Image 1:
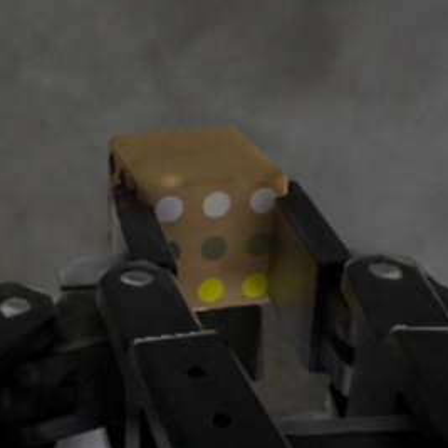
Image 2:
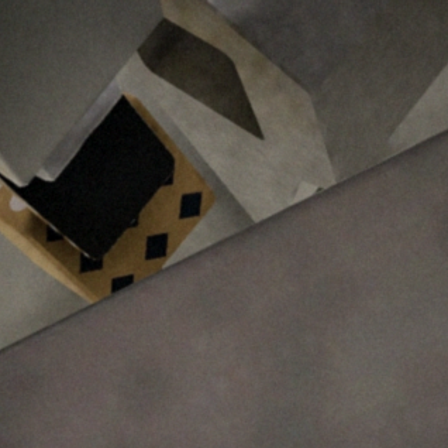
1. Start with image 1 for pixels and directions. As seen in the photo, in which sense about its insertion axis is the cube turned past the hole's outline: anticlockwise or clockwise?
anticlockwise
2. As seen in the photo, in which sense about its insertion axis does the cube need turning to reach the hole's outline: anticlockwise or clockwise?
clockwise
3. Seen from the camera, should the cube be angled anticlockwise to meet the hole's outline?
No
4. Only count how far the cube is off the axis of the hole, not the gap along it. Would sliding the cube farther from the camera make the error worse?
No
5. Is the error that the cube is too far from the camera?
No
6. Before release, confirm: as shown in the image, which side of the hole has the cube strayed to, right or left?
Left
